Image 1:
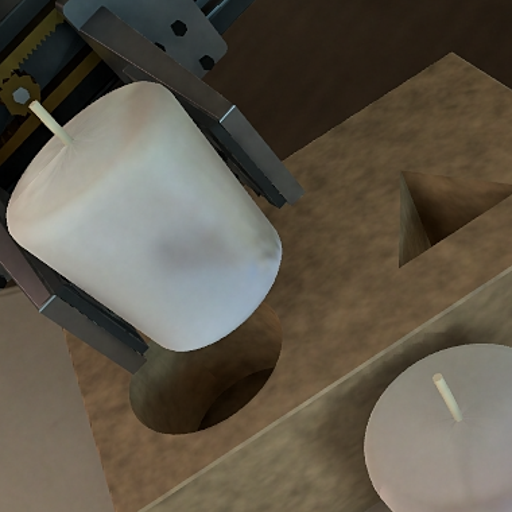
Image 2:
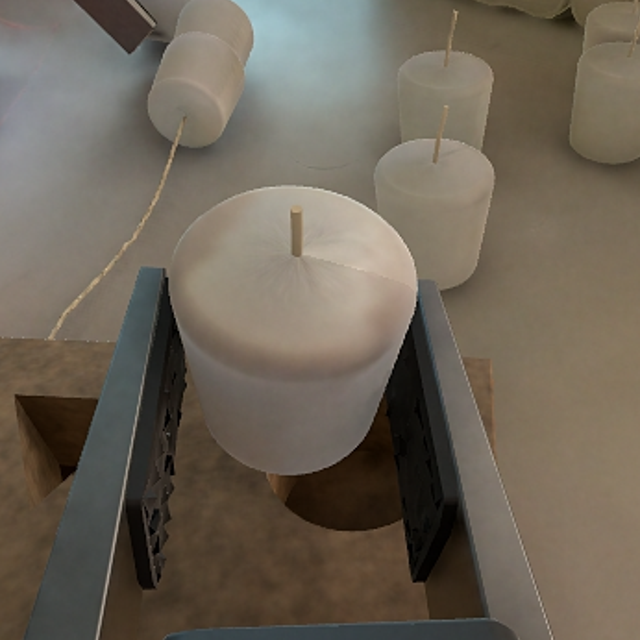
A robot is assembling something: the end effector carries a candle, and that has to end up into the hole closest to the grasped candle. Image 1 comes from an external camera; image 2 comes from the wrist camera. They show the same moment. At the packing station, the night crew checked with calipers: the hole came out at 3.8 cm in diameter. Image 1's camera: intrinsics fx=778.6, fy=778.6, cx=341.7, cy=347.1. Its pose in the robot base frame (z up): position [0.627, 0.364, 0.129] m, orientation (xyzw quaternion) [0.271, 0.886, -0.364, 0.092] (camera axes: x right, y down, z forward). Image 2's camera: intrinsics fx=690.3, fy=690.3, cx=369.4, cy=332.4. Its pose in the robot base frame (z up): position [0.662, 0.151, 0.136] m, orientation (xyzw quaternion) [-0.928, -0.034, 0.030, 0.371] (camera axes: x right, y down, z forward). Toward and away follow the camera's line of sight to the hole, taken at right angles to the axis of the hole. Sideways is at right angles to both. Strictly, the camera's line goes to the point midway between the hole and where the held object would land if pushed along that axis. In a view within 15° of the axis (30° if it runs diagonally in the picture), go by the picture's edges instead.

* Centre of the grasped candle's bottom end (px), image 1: (219, 288)
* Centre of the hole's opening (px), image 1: (204, 360)
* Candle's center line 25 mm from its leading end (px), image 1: (136, 207)
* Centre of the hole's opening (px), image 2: (355, 448)
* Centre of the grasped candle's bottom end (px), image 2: (290, 399)
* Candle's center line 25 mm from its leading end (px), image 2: (293, 322)
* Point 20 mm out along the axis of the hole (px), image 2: (350, 387)
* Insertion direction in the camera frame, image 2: [0.03, 0.69, 0.72]
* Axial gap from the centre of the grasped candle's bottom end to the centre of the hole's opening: 14.8 mm
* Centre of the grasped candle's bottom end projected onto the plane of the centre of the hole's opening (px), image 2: (297, 443)
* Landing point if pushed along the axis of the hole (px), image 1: (251, 331)

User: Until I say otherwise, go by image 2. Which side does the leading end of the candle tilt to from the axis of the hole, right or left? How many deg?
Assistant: 7° left

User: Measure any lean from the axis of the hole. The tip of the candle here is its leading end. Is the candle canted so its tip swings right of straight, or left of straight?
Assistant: Left

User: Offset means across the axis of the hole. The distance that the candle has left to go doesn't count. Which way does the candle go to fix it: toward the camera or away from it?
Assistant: Toward the camera, 3.4 mm.

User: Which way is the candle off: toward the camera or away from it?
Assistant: Away from the camera, 3.4 mm.

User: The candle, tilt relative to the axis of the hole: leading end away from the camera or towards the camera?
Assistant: Away

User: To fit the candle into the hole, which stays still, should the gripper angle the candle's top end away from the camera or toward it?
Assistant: Angle the top end 8 degrees away from the camera.

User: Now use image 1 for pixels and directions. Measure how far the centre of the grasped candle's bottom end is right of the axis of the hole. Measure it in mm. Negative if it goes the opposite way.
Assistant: +12.1

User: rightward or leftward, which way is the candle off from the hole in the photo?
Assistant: rightward
